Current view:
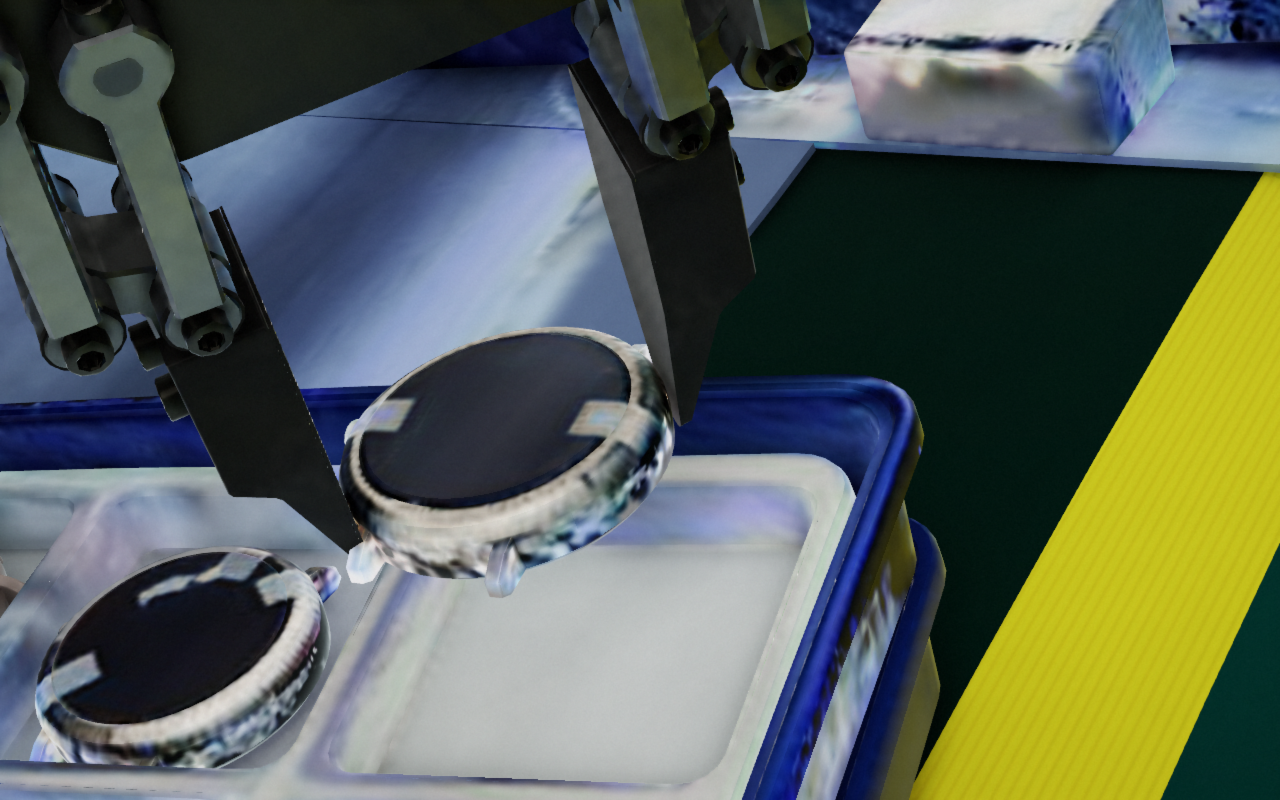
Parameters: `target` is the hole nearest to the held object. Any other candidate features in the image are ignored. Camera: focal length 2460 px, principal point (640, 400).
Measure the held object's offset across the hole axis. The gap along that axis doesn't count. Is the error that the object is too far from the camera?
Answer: Yes
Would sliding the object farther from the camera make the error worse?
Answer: Yes
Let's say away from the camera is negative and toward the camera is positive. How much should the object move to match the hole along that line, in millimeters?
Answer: +2 mm
